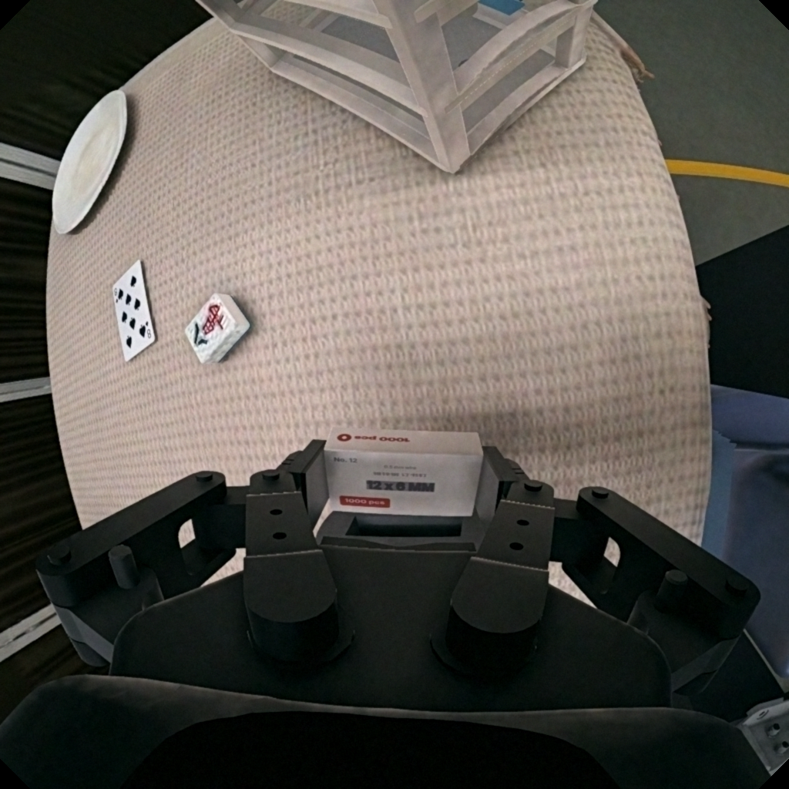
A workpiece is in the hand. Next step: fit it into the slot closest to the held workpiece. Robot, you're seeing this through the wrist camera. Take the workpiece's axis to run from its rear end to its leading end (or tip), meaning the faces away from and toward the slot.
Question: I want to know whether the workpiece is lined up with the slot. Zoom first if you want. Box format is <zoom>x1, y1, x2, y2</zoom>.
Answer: <zoom>260, 450, 540, 730</zoom>
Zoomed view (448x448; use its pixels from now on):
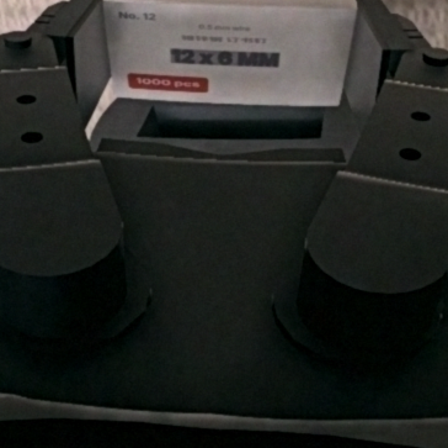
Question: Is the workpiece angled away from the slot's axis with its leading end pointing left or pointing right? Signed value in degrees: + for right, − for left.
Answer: -10
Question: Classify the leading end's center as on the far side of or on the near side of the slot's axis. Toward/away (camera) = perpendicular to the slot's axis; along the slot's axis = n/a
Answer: near side
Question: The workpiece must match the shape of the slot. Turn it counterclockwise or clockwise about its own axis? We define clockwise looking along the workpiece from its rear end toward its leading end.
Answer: clockwise
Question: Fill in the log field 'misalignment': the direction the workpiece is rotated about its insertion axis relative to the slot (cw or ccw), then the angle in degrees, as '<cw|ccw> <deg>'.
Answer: ccw 10
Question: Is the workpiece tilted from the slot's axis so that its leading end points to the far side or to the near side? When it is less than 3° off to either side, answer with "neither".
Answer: far side
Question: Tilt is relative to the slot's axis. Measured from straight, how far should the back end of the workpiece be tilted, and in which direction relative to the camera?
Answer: 10°, away from the camera
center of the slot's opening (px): (230, 122)
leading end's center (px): (227, 83)
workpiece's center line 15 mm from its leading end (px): (228, 37)
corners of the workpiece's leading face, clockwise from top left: (123, 58), (333, 66), (339, 107), (113, 97)
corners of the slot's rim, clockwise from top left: (152, 105), (325, 103), (320, 138), (136, 136)
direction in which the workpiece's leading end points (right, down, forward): [-0.02, 0.89, 0.46]
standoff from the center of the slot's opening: 27.6 mm
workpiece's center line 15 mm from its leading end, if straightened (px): (216, 33)
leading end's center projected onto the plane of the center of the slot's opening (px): (245, 162)
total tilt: 15°
